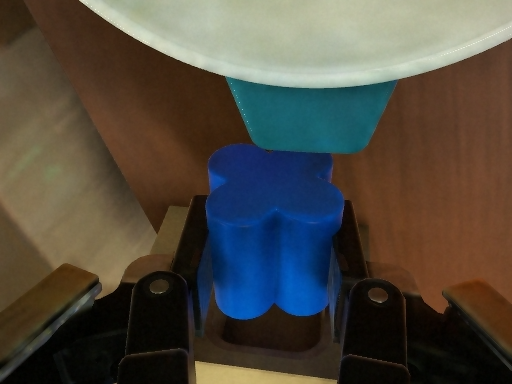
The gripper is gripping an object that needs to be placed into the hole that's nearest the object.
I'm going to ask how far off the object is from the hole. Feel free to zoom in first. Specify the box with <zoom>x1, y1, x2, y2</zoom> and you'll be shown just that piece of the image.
<zoom>110, 84, 410, 384</zoom>
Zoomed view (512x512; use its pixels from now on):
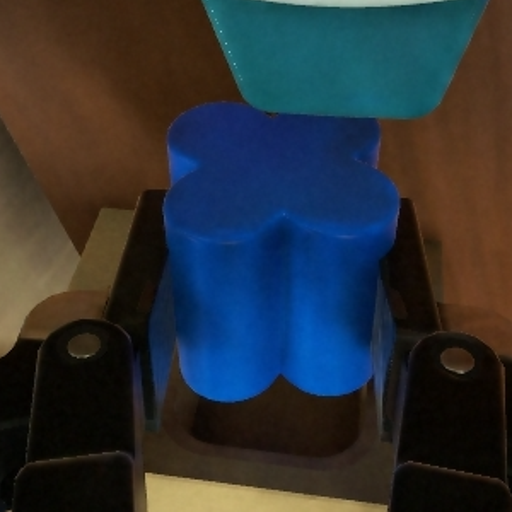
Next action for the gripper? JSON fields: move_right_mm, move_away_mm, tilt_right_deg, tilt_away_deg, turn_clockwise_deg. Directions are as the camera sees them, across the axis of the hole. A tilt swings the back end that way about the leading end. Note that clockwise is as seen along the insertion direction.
{"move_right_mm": 0.2, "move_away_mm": -0.4, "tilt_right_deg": 0, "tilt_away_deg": 0, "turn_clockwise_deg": 12}
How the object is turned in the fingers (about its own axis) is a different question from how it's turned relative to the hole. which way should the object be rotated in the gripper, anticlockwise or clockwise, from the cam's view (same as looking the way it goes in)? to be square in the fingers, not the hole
clockwise
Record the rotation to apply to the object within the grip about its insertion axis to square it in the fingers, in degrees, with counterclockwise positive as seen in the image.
-6.6°
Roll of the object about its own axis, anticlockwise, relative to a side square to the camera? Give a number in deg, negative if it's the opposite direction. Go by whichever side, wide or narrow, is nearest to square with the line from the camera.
5.7
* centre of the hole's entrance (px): (275, 372)
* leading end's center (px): (275, 323)
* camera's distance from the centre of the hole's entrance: 17.2 cm
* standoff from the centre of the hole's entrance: 14.7 mm
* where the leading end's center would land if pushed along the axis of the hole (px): (274, 370)
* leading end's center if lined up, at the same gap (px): (276, 324)
